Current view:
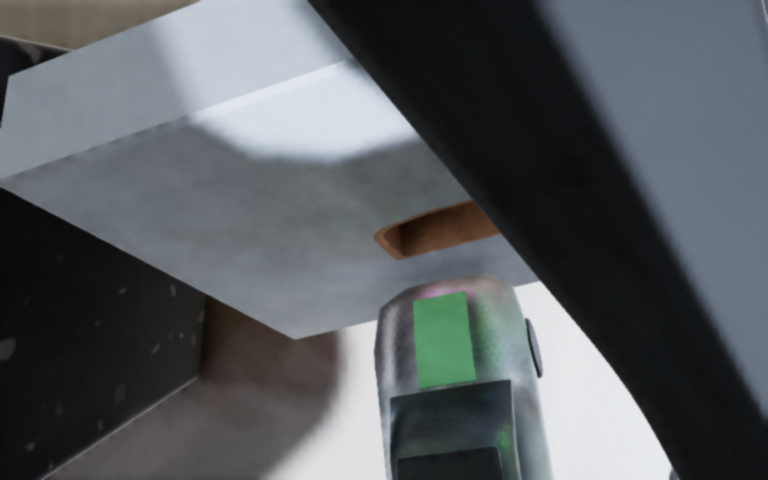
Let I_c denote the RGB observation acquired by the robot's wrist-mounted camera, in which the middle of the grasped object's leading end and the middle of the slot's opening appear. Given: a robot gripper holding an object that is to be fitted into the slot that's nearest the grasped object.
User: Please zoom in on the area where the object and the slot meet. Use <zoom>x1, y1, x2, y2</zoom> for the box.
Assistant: <zoom>220, 50, 650, 480</zoom>
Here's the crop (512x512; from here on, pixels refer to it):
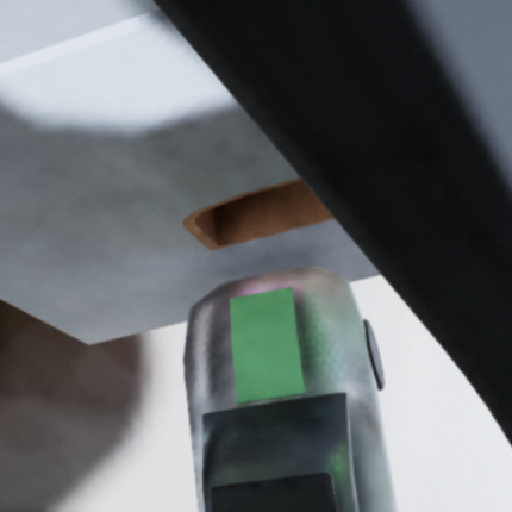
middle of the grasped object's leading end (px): (267, 278)
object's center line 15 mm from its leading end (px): (281, 386)
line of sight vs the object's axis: 68°
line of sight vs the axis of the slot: 65°
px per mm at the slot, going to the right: 8.1
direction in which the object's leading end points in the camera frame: [-0.08, -0.89, 0.45]
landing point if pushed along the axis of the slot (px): (260, 246)
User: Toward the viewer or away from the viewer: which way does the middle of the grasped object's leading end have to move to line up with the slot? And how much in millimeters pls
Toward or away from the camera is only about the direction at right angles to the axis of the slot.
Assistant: 10.8 mm toward
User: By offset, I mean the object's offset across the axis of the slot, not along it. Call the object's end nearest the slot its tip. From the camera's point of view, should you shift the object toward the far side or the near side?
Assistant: The near side
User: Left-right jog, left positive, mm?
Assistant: -5.9 mm
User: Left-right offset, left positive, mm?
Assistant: 5.9 mm
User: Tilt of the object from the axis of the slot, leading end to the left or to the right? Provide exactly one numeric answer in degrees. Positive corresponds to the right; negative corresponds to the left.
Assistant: 3
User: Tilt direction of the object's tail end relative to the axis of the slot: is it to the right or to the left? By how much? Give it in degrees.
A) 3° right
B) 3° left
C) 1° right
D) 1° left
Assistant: B
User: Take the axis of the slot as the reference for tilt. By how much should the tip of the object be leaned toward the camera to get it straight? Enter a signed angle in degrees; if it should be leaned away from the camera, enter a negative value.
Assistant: 2°
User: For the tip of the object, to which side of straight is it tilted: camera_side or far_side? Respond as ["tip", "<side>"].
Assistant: ["tip", "far_side"]
